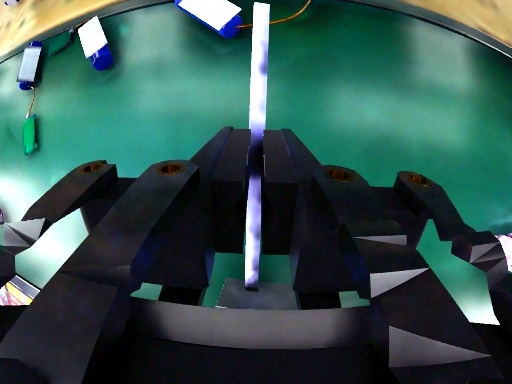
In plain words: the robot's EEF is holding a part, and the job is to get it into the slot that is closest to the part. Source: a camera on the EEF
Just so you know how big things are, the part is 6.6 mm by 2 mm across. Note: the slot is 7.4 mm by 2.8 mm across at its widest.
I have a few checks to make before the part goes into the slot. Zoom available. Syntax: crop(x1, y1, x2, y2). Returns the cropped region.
crop(200, 210, 300, 310)
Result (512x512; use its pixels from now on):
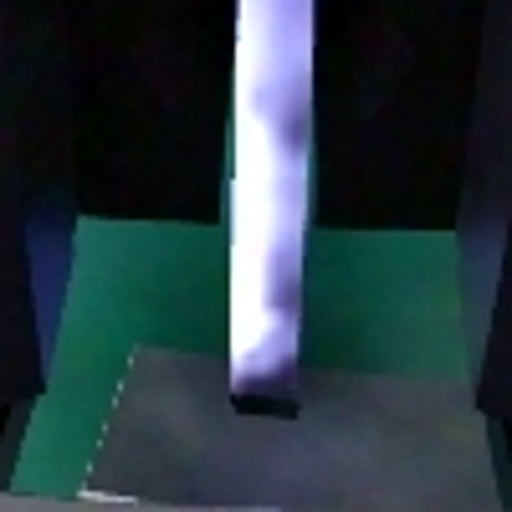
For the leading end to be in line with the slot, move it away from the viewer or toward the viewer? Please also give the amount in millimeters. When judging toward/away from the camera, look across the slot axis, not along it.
Toward, 0.3 mm
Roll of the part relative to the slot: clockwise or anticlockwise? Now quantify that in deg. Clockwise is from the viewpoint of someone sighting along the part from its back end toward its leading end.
Can't tell exactly from this view: probably between 3.0° clockwise and 27.0° anticlockwise. I'd look again from closer, or from another side.
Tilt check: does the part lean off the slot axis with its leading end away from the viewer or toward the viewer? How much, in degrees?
Toward, 4.3°
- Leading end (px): x=263, y=387
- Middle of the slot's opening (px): x=264, y=406
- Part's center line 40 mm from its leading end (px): x=275, y=44
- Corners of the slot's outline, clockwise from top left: x=232, y=393, x=300, y=402, x=297, y=419, x=228, y=411
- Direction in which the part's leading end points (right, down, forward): [-0.04, 0.95, 0.30]
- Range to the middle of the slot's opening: 14.1 cm
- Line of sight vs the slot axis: 46.2°
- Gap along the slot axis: 2.7 mm
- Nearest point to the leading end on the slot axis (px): x=265, y=389
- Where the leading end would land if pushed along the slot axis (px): x=262, y=405
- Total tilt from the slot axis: 4.3°
